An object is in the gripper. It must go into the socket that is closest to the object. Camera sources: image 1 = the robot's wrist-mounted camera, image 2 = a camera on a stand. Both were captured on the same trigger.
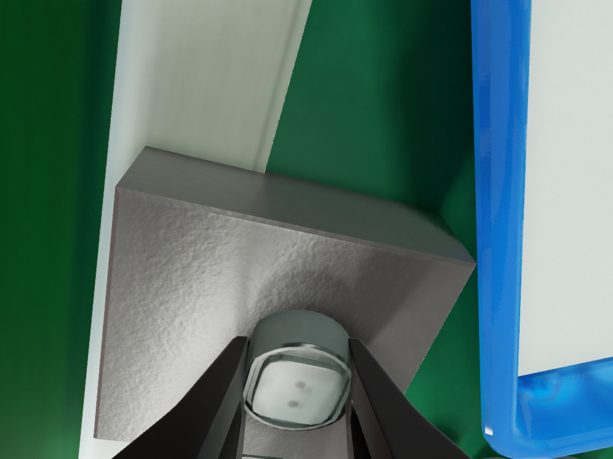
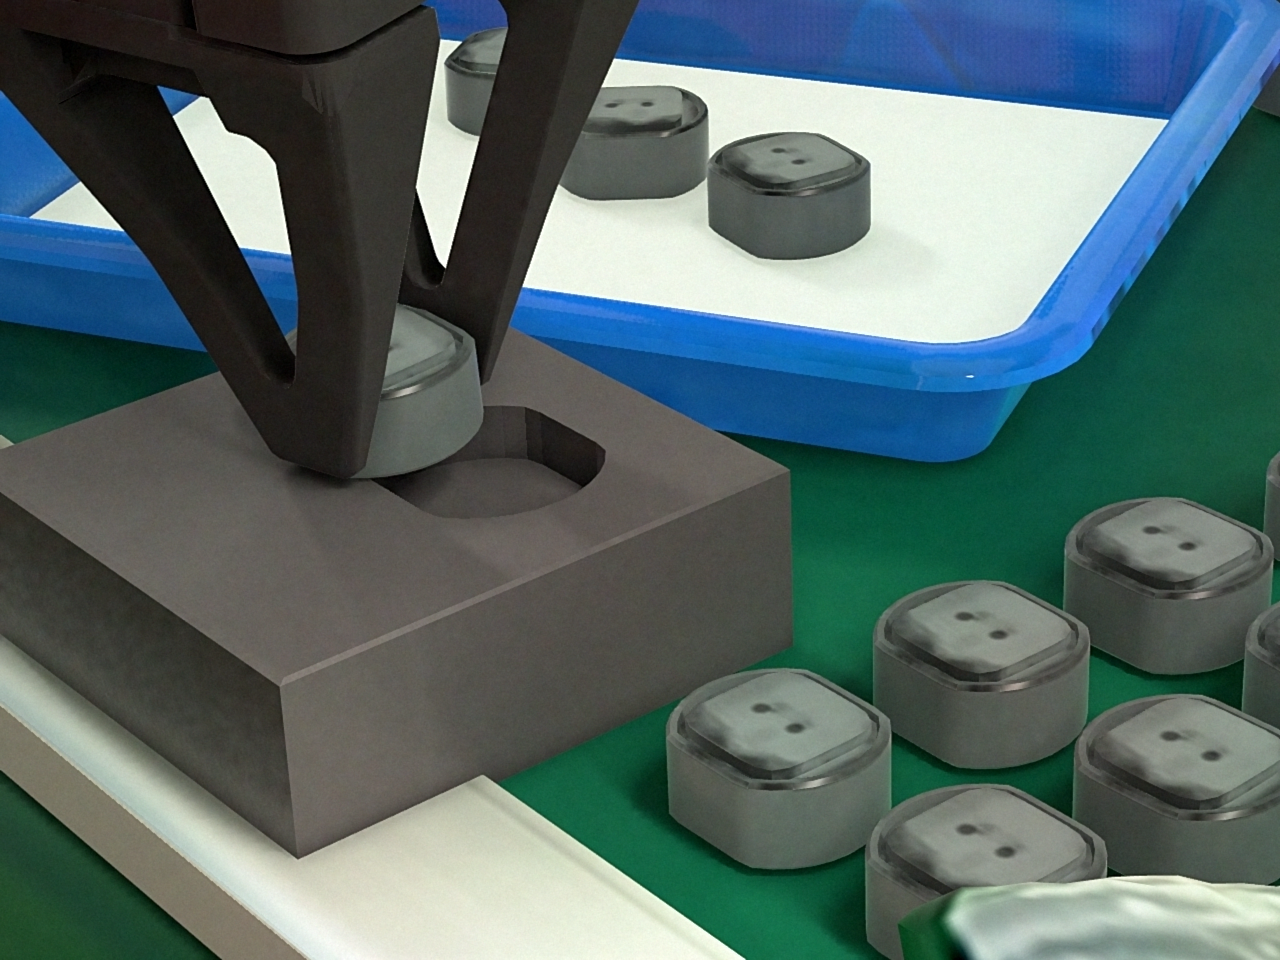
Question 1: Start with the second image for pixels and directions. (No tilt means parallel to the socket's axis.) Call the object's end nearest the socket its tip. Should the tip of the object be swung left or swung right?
It should be swung left.
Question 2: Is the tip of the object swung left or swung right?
It's swung right.
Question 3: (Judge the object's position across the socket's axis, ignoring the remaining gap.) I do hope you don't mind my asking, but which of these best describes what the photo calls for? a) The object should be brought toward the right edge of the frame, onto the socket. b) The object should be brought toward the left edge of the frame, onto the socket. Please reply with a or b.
a
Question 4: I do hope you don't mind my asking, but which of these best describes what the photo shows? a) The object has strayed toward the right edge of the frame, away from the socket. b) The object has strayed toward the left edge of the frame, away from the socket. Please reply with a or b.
b
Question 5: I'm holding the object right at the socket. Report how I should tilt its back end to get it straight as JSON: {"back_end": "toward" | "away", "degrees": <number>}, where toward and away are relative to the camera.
{"back_end": "away", "degrees": 2}
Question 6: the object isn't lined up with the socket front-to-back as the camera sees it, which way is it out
back, away from the camera
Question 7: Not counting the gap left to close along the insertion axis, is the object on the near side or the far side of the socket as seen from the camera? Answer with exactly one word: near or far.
far
